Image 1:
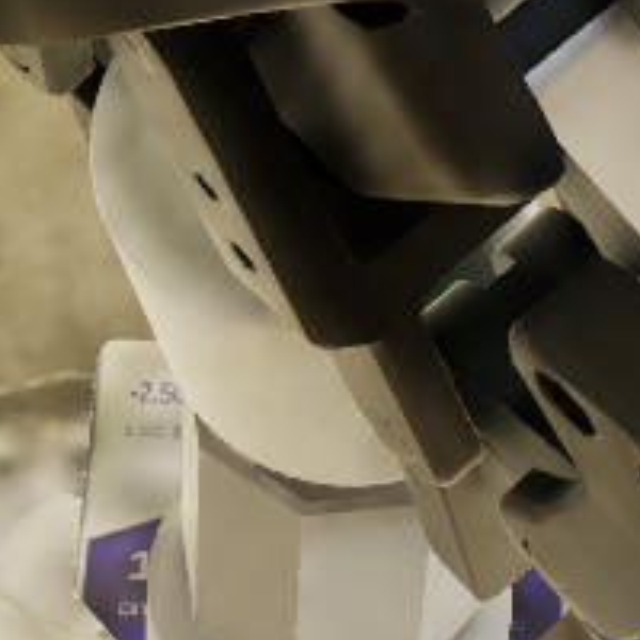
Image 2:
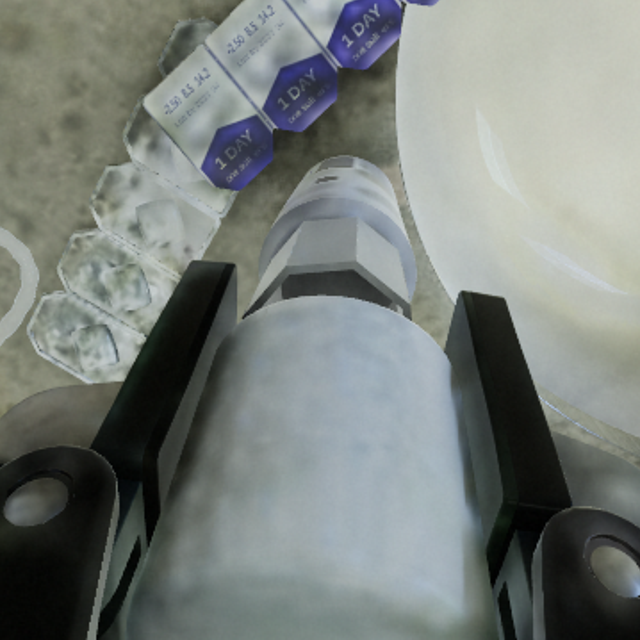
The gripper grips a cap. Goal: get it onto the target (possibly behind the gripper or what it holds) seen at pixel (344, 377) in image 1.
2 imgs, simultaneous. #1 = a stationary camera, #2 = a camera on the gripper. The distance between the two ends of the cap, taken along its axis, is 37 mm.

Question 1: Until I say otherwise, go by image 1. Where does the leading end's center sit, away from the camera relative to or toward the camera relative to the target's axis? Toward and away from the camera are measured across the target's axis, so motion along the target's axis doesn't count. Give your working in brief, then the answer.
Image 1: leading end at [360, 307], target at [344, 377]
Image 2: leading end at [334, 387], target at [328, 343]
Let g be the gap along the axis, d the offset away from image 1's camera, and s the offset to the right in image 1
s ≈ 0.9 mm
In image 1 it looks 6.2 mm out along the axis: 0.55 g + 0.83 d = 6.2
In image 2 it looks 6.0 mm out along the axis: 0.43 g - 0.63 d - 0.65 s = 6.0
Solving: g = 13.3 mm, d = -1.4 mm
Answer: Toward

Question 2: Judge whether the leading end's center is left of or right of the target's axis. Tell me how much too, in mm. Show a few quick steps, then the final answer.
Leading end at [360, 307], target at [344, 377]
Gap along the axis ≈ 13.4 mm
Pushed straight on, it lands at [354, 391]
Its miss has a component of 10.4 px right
Scale that way ≈ 11.16 px/mm
Offset = 10.4 / 11.16 = 0.9 mm
Answer: Right, 0.9 mm

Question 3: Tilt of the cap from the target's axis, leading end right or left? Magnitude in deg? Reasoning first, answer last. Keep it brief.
Leading end at [360, 307]
10 mm back along its center line: [341, 258]
If it were straight, that would be at [365, 240]
The difference has a component of 22.2 px left
At about 11.8 px/mm, that's 22.2 / 11.8 = 1.9 mm
Its back end leans asin(1.9 / 10) = 11° that way, so its leading end points right
Answer: Right, 11°

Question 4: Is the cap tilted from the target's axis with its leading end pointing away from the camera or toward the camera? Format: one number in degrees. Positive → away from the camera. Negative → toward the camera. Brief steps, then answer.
Leading end at [360, 307]
10 mm back along its center line: [341, 258]
If it were straight, that would be at [365, 240]
The difference has a component of 16.8 px toward the camera
At about 9.59 px/mm, that's 16.8 / 9.59 = 1.8 mm
Its back end leans asin(1.8 / 10) = 10° that way, so its leading end points away from the camera
Answer: 10
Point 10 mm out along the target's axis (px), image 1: [349, 315]
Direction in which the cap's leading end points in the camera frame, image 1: [0.18, 0.43, 0.88]
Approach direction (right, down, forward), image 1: [-0.02, 0.58, 0.81]
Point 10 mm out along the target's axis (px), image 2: [324, 372]
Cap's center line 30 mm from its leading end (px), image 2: [309, 607]
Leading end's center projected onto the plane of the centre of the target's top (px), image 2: [338, 346]

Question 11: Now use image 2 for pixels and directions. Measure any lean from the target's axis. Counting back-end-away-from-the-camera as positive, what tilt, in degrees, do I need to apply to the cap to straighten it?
-15 degrees
